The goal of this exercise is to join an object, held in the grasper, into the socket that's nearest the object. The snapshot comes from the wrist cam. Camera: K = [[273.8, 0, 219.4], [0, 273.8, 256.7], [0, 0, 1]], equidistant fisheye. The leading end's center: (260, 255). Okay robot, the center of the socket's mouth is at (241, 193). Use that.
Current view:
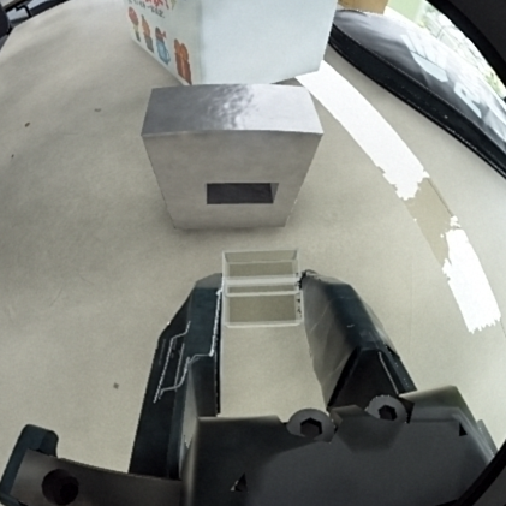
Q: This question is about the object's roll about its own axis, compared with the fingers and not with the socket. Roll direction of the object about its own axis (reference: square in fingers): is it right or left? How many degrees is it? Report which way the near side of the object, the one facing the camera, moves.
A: 7° left
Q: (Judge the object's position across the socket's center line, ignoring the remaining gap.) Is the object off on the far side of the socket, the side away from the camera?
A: Yes
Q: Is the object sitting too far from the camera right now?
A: Yes
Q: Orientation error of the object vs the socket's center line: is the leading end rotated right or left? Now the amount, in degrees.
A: 1° right
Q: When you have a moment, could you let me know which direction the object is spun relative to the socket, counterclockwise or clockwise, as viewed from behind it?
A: Counterclockwise
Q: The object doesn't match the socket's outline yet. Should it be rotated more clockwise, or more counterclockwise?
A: It should be rotated more clockwise.
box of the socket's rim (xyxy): [204, 182, 279, 204]
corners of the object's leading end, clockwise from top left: (222, 250), (298, 247), (294, 259), (226, 262)
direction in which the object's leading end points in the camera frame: [0.00, -0.95, 0.32]
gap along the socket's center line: 26.7 mm
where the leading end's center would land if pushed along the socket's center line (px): (256, 198)
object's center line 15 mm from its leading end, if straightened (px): (262, 292)
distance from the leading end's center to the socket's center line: 7.6 mm
